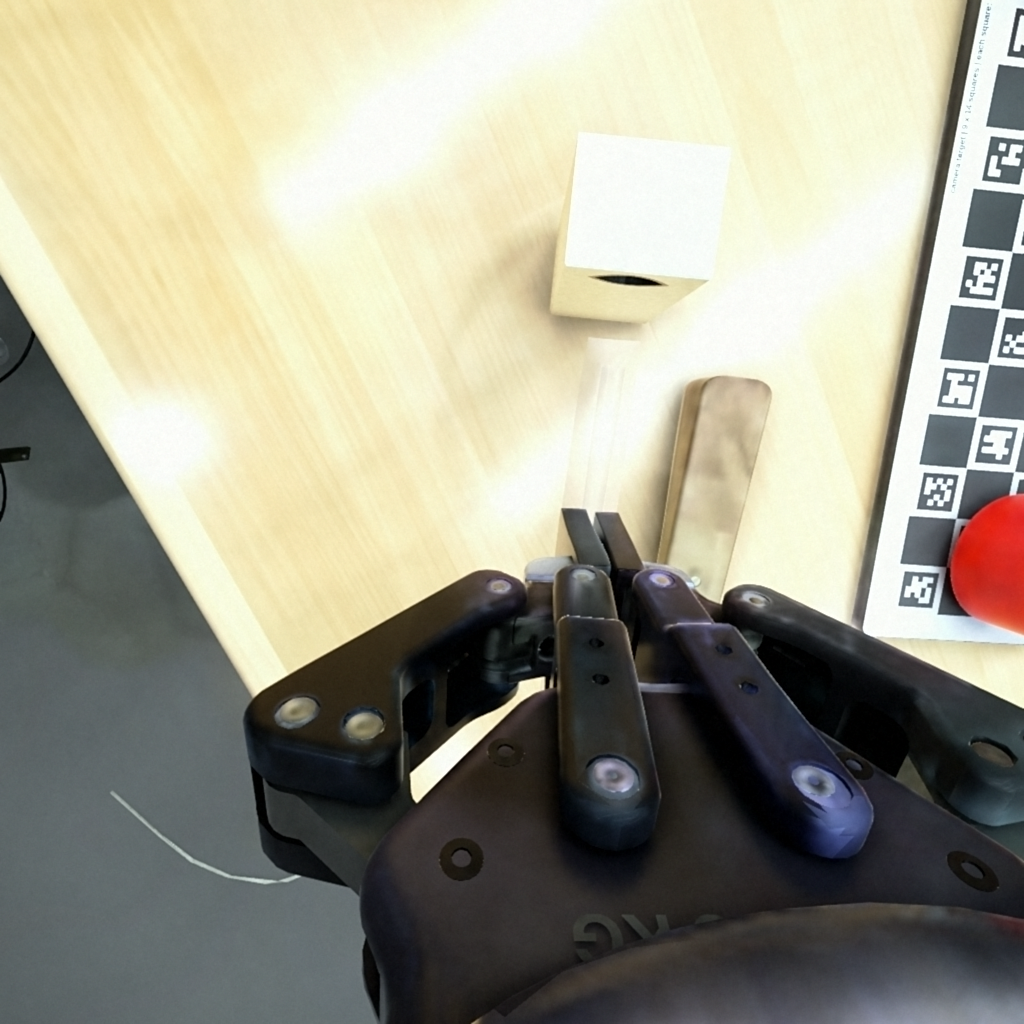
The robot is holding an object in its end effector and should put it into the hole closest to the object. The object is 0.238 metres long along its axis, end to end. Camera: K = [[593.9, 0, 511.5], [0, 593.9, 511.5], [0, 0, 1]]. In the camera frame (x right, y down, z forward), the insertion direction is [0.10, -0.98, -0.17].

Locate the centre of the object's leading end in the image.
[614, 338]

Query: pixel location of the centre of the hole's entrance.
[629, 280]

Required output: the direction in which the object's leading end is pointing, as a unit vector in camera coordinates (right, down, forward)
[0.08, -0.91, -0.41]

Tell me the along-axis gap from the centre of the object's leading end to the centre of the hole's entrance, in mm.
16

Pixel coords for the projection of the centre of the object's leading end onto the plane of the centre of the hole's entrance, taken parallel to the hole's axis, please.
[622, 275]

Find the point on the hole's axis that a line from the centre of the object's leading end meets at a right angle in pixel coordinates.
[621, 342]

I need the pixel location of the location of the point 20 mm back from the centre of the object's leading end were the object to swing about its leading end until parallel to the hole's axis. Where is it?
[604, 417]

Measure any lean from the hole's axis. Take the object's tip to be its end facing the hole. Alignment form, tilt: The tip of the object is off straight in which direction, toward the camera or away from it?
The tip is off straight by 14° toward the camera.

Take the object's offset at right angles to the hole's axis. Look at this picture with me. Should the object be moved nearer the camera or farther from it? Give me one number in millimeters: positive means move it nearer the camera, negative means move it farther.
-6 mm

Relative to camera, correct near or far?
Far

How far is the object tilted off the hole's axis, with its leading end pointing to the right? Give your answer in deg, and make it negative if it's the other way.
+1

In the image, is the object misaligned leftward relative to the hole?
Yes

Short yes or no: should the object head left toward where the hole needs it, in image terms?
No

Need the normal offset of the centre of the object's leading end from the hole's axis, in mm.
6
